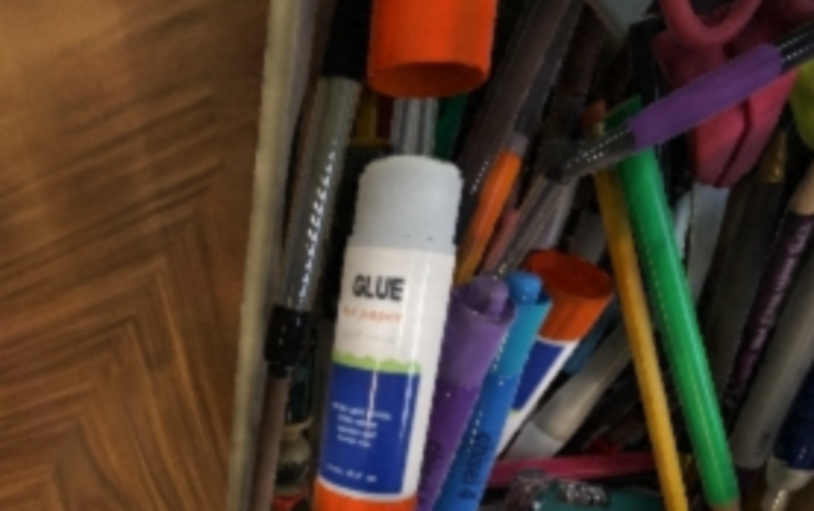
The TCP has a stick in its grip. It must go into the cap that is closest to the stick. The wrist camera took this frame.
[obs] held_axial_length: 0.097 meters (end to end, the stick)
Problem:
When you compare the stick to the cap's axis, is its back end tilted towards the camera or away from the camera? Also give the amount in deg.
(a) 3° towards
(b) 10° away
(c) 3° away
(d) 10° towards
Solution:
a
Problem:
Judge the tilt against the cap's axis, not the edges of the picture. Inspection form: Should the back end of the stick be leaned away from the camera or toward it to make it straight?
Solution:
The back end should be leaned 3° away from the camera.
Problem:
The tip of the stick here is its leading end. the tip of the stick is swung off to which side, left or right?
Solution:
right
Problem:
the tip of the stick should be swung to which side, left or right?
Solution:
left
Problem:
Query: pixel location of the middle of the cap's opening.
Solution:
(426, 81)
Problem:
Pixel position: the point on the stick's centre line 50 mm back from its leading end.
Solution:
(385, 374)
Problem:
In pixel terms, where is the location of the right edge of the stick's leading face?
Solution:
(460, 168)
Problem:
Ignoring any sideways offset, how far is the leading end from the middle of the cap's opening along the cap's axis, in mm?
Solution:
19.0 mm
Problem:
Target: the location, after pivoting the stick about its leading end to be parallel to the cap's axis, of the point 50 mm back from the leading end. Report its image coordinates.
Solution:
(396, 373)
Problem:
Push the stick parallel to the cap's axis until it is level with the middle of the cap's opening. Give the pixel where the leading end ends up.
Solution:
(419, 78)
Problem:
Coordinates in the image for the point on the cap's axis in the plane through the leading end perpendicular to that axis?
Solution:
(419, 168)
